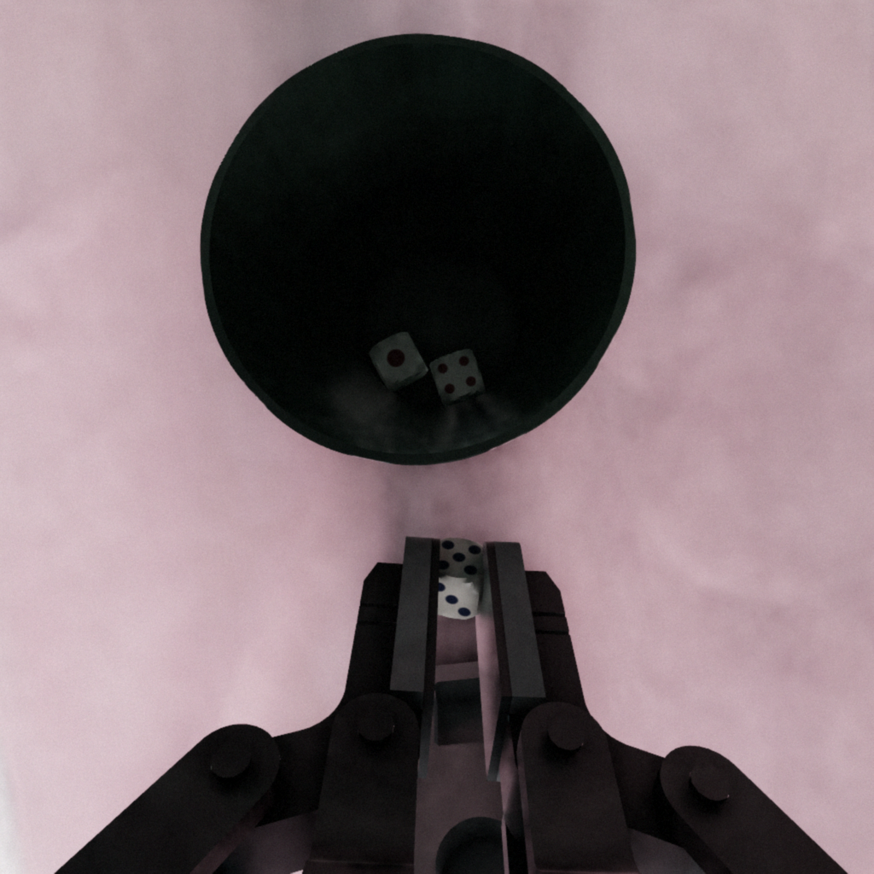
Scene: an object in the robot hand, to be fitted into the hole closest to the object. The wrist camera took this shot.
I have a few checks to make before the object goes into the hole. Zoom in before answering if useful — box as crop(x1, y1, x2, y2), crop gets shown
crop(320, 500, 670, 850)
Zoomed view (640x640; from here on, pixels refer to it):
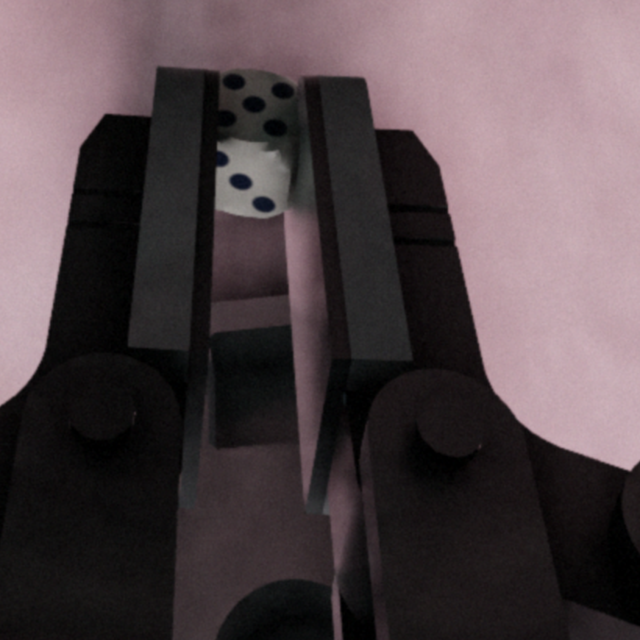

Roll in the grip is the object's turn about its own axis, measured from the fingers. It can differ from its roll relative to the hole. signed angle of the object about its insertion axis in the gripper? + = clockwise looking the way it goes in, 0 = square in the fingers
+10°

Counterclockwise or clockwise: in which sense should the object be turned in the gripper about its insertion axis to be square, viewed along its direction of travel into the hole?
Counterclockwise

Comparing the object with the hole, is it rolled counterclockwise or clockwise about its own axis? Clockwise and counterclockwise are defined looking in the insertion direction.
clockwise

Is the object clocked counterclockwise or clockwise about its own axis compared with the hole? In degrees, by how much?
12° clockwise

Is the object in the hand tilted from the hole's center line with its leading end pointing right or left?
left

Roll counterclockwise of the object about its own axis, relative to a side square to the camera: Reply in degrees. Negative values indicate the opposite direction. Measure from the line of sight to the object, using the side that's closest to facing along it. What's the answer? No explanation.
-5

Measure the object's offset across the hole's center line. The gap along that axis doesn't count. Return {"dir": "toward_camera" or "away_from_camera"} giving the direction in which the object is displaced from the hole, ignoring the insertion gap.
{"dir": "away_from_camera"}

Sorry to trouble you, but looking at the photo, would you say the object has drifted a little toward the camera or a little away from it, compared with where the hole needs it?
away

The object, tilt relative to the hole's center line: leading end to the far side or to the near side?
far side

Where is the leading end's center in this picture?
(246, 178)

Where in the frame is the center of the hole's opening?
(275, 382)

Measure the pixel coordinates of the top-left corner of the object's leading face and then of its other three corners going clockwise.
(205, 131), (303, 150), (289, 228), (184, 207)

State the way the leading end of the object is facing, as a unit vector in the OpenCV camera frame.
[-0.06, 0.82, 0.57]

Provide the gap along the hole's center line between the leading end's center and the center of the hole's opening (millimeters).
33.1

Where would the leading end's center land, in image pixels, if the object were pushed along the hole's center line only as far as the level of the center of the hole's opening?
(278, 369)

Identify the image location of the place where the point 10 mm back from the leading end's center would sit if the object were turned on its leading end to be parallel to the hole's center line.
(234, 110)
